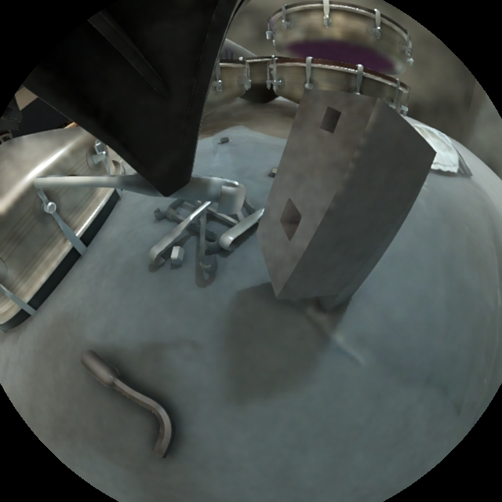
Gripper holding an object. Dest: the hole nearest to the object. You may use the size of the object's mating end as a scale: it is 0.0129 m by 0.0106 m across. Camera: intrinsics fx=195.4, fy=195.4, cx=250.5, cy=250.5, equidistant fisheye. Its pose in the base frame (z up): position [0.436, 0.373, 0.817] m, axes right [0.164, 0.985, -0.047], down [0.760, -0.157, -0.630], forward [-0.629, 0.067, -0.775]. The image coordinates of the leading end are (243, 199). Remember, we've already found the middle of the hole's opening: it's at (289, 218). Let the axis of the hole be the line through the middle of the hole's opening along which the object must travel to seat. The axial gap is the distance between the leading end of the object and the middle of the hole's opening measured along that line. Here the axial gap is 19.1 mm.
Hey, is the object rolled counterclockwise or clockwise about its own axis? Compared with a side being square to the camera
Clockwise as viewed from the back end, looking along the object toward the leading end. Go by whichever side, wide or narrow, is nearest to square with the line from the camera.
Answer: clockwise
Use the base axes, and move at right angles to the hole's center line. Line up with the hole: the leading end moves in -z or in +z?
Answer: -z
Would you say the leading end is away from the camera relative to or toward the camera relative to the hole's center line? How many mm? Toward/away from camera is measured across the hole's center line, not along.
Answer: away, 3.8 mm
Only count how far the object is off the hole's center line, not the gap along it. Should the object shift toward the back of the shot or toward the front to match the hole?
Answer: Toward the front
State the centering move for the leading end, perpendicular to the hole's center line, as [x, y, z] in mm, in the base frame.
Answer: [6.3, -0.7, -2.2]
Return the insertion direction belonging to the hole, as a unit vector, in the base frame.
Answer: [0.00, 0.95, -0.30]
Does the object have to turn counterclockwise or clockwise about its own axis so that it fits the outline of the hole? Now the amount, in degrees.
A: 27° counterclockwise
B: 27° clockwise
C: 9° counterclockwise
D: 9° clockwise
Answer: D
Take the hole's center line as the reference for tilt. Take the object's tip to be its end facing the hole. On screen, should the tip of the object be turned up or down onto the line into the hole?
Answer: up
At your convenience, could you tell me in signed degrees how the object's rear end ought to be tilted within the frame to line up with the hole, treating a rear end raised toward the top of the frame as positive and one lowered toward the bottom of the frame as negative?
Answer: -3°
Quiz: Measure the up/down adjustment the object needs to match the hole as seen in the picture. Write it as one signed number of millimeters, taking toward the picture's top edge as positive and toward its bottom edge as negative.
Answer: -5.6 mm
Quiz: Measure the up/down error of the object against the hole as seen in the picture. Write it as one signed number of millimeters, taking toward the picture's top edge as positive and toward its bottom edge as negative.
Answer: +5.6 mm
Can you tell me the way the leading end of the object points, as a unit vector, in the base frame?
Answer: [0.02, 0.94, -0.35]
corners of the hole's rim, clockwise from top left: (288, 196), (302, 217), (290, 242), (279, 220)
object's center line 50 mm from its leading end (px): (115, 185)
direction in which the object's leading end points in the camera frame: [0.94, 0.09, 0.32]
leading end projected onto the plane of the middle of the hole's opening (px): (287, 205)
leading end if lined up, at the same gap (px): (244, 213)
